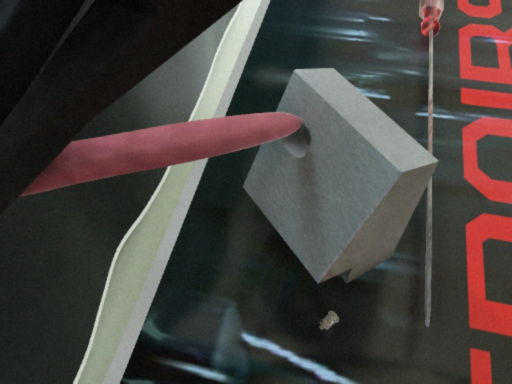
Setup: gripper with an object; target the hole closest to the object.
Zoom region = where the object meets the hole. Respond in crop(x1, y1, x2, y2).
crop(220, 50, 350, 180)
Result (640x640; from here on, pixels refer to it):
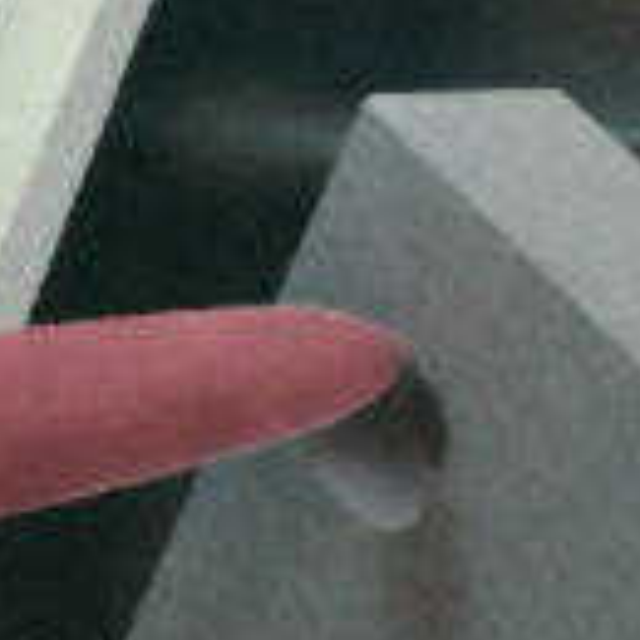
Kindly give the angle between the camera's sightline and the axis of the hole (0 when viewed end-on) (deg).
46°
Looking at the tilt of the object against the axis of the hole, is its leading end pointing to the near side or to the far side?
Near side
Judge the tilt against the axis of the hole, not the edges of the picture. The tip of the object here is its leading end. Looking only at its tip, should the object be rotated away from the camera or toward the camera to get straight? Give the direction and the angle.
Away from the camera, 2°
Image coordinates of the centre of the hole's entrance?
(373, 431)
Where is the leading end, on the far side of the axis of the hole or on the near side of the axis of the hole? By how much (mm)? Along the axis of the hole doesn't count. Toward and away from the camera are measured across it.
Near side, 4.4 mm
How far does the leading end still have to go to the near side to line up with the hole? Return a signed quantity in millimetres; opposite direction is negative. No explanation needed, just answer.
-4.4
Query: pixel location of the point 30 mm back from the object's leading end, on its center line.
(38, 417)
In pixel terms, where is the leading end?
(392, 350)
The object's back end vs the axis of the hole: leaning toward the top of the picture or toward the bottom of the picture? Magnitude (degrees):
Down, 2°
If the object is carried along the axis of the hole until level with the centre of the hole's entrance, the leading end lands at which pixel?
(406, 348)
